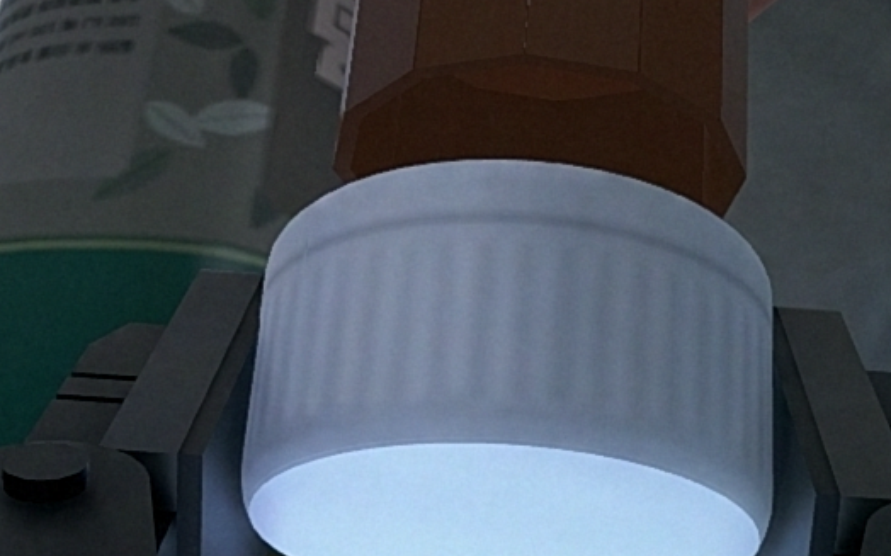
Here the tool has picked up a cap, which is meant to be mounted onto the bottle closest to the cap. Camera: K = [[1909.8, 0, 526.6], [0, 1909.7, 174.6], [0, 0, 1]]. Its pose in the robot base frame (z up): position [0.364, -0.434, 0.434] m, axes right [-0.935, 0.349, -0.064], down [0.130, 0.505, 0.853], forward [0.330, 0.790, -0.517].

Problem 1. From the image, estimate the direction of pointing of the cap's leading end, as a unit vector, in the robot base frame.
[-0.01, -0.04, -1.00]
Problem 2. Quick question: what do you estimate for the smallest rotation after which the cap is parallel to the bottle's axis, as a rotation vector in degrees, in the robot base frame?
[3, 0, 0]
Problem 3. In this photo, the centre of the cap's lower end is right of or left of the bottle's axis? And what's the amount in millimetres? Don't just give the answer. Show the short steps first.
Leading end at [519, 274], bottle at [537, 172]
Gap along the axis ≈ 9.4 mm
Pushed straight on, it lands at [527, 171]
Its miss has a component of 9.9 px left
Scale that way ≈ 12.5 px/mm
Offset = 9.9 / 12.5 = 0.8 mm
So: Left, 0.8 mm
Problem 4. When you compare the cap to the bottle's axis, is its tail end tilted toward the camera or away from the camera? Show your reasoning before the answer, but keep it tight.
If it were straight, the cap would be seen about 62° from end-on
It's seen about 64° from end-on
Its tail end leans 64 - 62 = 2° away from the camera, so its leading end points toward the camera
So: Away
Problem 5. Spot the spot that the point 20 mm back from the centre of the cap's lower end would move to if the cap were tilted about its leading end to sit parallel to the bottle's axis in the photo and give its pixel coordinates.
[501, 519]
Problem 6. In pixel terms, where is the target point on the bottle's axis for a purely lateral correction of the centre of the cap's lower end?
[530, 276]
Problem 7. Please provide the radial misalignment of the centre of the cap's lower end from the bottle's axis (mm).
0.8 mm
